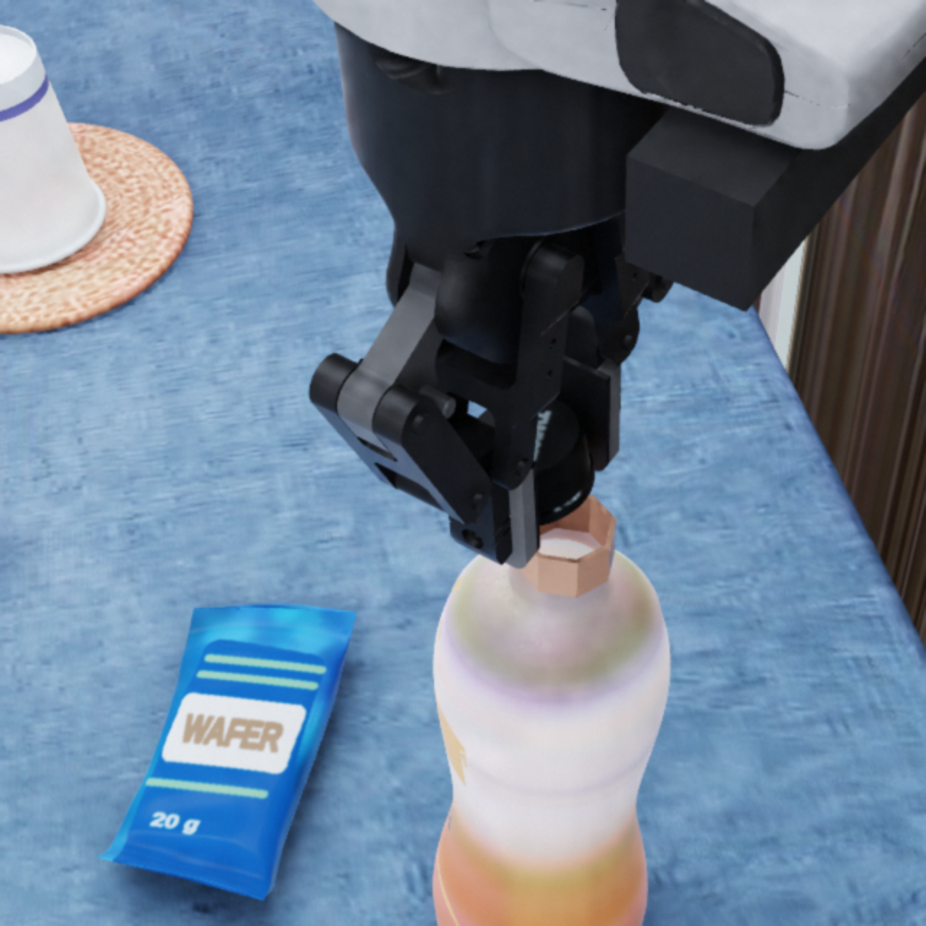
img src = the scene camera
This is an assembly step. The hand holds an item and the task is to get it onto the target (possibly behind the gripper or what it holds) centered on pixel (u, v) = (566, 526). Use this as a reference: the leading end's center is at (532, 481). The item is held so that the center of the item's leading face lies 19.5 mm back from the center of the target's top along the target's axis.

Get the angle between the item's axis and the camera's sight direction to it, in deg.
46°
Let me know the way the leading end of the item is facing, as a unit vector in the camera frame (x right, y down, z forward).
[0.19, 0.71, 0.68]
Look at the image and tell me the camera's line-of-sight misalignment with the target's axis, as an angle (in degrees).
43°
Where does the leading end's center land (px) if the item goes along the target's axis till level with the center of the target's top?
(532, 532)
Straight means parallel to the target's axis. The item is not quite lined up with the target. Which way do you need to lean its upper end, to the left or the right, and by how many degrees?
To the right, 10°
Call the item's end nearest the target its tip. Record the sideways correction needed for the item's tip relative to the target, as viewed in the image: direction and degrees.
Left, 10°
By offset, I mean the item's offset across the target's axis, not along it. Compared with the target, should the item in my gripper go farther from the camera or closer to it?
It should go farther from the camera.
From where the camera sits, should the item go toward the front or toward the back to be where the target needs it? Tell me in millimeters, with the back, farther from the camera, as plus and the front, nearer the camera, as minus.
+2.6 mm
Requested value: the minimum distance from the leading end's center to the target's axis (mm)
9.5 mm
